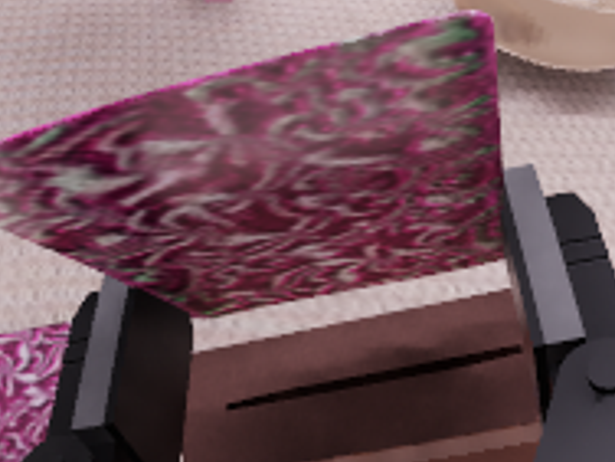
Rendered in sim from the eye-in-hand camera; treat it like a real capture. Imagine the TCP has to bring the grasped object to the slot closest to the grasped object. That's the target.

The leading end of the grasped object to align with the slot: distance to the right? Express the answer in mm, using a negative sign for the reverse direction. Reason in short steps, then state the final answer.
Leading end at (350, 290), slot at (369, 379)
Gap along the axis ≈ 11.0 mm
Pushed straight in, it lands at (364, 303)
Its miss has a component of 4.4 px to the left
Scale that way ≈ 5.17 px/mm
Offset = 4.4 / 5.17 = 0.9 mm
Answer: 0.9
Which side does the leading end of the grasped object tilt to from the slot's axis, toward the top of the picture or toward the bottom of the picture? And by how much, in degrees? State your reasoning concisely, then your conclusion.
Leading end at (350, 290)
50 mm back along its center line: (275, 211)
If it were straight, that would be at (254, 198)
The difference has a component of 14.6 px toward the bottom of the picture
At about 7.59 px/mm, that's 14.6 / 7.59 = 1.9 mm
Its rear end leans asin(1.9 / 50) = 2° that way, so its leading end points toward the top of the picture
Answer: 2° up
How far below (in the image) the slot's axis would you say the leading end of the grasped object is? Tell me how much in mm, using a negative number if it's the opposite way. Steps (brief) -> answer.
Leading end at (350, 290), slot at (369, 379)
Gap along the axis ≈ 11.0 mm
Pushed straight in, it lands at (364, 303)
Its miss has a component of 76.1 px toward the top of the picture
Scale that way ≈ 5.22 px/mm
Offset = 76.1 / 5.22 = 14.6 mm
Answer: -14.6
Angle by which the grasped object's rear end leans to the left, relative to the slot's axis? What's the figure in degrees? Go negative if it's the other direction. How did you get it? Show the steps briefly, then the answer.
Leading end at (350, 290)
50 mm back along its center line: (275, 211)
If it were straight, that would be at (254, 198)
The difference has a component of 21.2 px to the right
At about 7.62 px/mm, that's 21.2 / 7.62 = 2.8 mm
Its rear end leans asin(2.8 / 50) = 3° that way, so its leading end points to the left
Answer: -3
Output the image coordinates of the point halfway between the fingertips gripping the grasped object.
(329, 259)
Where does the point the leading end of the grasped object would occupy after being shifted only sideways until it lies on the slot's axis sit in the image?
(355, 370)
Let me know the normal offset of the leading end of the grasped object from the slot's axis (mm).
14.6
